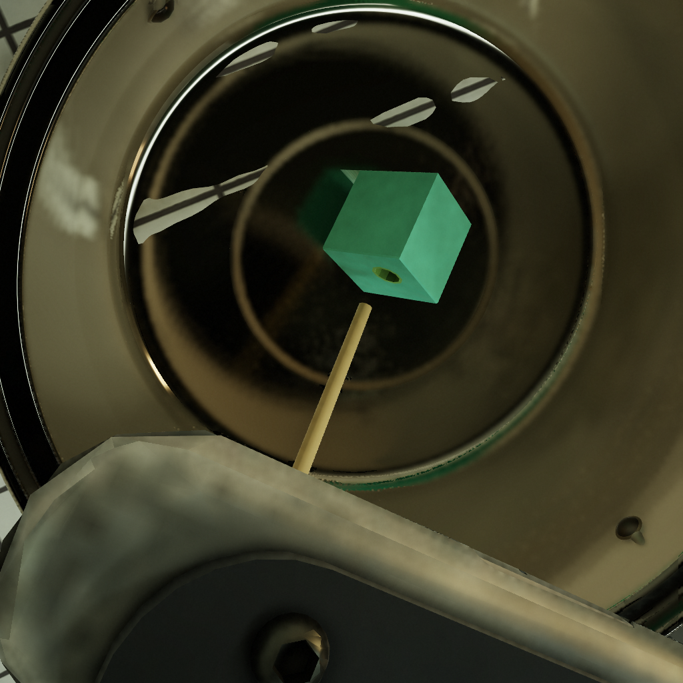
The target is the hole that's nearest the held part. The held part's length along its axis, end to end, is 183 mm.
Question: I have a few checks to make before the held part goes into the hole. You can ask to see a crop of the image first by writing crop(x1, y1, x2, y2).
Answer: crop(300, 230, 450, 380)
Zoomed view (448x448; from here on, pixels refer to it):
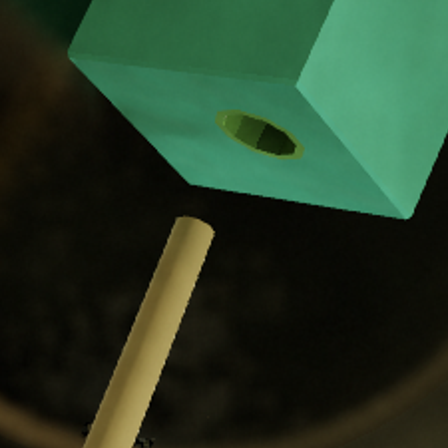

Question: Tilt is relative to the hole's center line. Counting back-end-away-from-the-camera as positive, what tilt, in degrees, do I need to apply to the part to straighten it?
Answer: 8 degrees

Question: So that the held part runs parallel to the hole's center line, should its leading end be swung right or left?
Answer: right

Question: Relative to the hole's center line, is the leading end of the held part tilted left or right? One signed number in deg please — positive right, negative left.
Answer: -3

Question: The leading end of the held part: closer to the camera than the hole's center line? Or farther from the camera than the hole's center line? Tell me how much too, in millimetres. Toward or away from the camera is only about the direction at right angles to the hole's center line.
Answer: farther, 1.9 mm
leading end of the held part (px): (195, 227)
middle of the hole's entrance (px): (259, 135)
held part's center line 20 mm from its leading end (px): (129, 392)
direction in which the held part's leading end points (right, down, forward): [0.35, -0.86, 0.38]
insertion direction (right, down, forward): [0.40, -0.88, 0.26]

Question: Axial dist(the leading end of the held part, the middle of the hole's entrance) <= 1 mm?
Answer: no
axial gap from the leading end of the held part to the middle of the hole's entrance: 11.7 mm
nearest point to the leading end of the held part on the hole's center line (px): (215, 230)
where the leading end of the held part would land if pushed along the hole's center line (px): (238, 132)
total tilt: 8°
